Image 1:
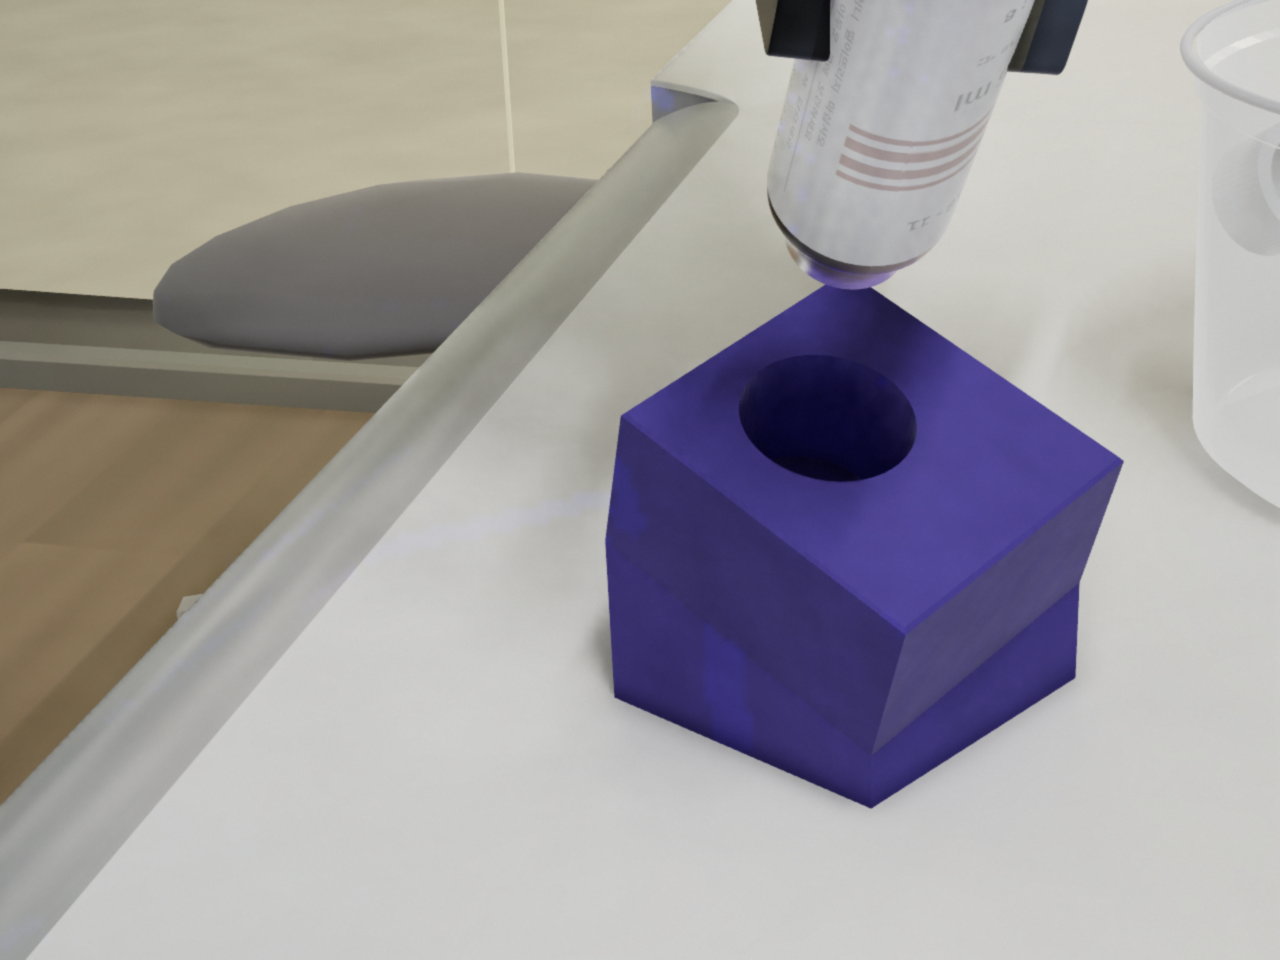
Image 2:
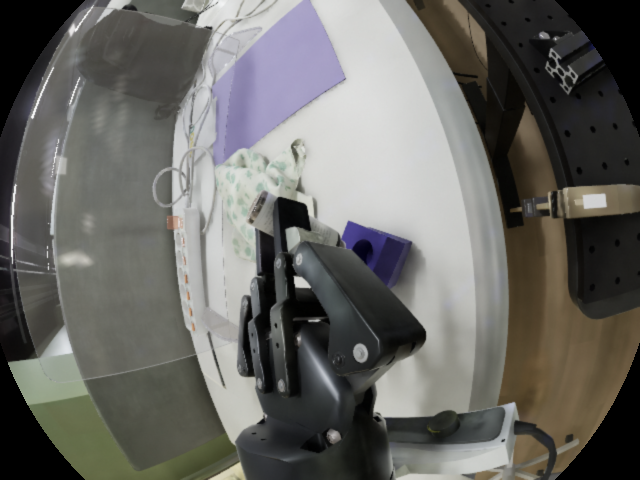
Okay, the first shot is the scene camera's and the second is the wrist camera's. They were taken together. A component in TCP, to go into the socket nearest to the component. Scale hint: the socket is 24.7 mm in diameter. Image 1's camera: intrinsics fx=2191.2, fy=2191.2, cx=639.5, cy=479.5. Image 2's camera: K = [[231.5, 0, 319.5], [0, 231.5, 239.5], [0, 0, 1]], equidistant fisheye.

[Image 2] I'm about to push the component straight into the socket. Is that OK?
No. Swing the component's tail end 12° down in the image and 8° closer to the camera, pivoting on its leading end. Move the component 2.3 mm up in the image and 3.9 mm farther from the camera. Then slide it straight in.

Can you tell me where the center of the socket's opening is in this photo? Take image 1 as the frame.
[827, 416]

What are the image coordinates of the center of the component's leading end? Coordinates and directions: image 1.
[845, 238]

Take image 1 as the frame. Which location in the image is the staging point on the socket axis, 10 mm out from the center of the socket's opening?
[839, 363]

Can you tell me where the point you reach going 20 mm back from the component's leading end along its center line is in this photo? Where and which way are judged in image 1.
[875, 142]

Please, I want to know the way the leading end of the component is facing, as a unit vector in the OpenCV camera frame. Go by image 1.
[-0.10, 0.49, 0.87]

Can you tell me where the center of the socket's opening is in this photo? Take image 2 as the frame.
[361, 253]

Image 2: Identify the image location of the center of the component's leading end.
[338, 250]

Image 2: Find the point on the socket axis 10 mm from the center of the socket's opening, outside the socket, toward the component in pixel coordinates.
[353, 251]

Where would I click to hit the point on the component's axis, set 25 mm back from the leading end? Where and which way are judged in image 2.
[311, 236]

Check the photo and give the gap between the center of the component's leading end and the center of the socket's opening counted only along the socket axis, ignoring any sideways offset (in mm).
28.3

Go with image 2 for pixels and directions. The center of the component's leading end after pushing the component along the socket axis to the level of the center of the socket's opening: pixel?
[364, 257]

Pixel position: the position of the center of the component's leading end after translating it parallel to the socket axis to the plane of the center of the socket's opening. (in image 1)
[812, 394]

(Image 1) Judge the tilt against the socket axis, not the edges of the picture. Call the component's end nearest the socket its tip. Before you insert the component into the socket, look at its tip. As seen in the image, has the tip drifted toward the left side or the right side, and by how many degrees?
The left side, 3 degrees
